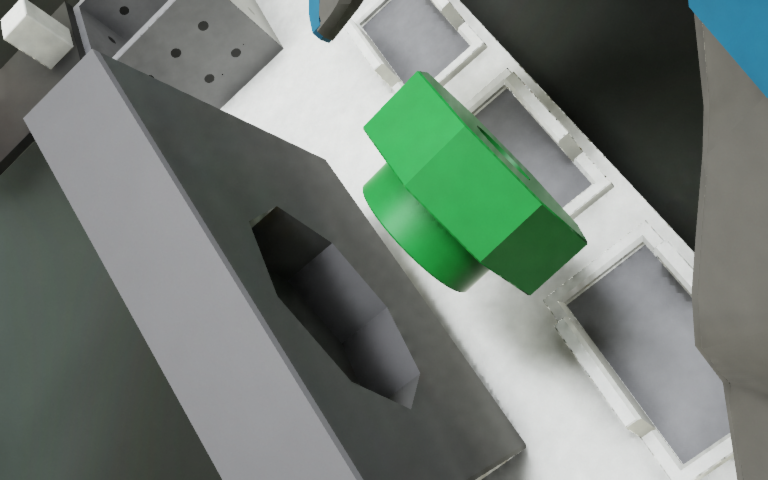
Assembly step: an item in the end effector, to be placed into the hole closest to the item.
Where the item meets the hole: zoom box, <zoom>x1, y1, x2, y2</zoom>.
<zoom>130, 30, 580, 480</zoom>
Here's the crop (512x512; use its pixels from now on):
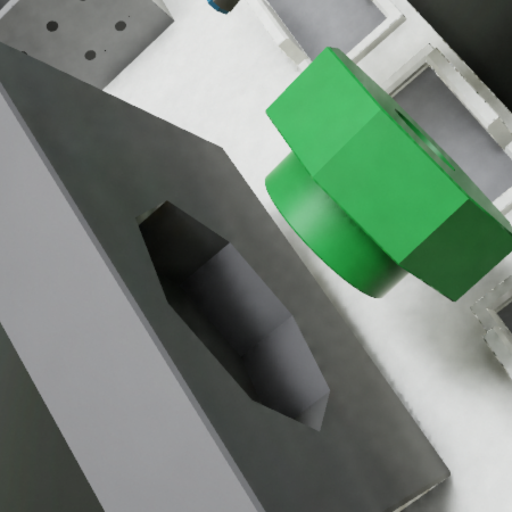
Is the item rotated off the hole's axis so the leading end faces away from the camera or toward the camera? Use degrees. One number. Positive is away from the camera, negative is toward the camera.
1
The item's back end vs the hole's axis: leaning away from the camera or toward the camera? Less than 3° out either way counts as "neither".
neither
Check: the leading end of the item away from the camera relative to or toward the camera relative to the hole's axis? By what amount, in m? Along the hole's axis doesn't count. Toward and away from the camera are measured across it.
toward, 0.0004 m
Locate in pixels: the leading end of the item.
[324, 236]
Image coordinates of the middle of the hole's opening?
[239, 310]
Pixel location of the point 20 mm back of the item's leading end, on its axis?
[411, 152]
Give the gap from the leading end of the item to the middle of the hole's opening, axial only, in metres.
0.0198 m
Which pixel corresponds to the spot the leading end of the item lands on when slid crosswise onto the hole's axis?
[326, 238]
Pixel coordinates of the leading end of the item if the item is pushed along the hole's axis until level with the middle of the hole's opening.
[237, 308]
